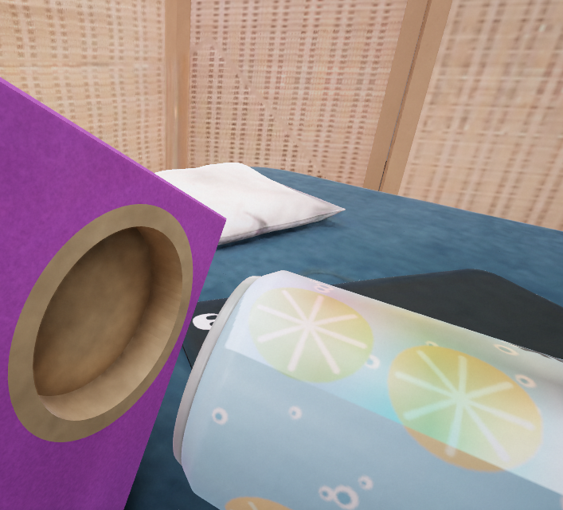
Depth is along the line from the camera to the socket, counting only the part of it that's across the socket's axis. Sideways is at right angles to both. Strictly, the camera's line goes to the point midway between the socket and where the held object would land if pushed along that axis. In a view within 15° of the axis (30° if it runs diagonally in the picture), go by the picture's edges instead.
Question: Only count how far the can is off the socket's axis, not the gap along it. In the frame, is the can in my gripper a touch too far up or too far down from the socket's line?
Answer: up
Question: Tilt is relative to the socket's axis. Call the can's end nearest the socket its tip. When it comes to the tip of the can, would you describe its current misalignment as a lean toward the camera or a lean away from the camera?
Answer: Toward
